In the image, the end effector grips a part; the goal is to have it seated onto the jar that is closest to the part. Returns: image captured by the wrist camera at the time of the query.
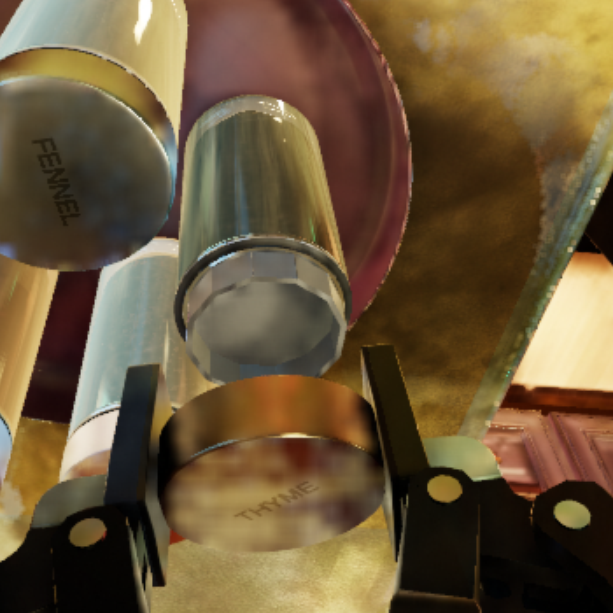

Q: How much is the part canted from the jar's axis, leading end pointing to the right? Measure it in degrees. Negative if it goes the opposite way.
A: -1

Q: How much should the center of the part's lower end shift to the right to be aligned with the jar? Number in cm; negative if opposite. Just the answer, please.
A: 0.1

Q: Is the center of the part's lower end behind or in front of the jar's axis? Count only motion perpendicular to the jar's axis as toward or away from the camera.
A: In front

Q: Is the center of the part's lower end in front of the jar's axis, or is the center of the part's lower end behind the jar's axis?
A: In front

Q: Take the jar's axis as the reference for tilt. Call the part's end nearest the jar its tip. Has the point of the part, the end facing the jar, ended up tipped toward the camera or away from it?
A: Toward the camera

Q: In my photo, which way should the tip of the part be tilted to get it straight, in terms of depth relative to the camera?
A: Away from the camera
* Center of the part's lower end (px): (270, 440)
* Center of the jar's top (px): (266, 339)
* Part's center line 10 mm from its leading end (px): (274, 487)
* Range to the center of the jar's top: 18.5 cm
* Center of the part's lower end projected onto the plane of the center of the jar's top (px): (263, 331)
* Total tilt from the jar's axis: 9°
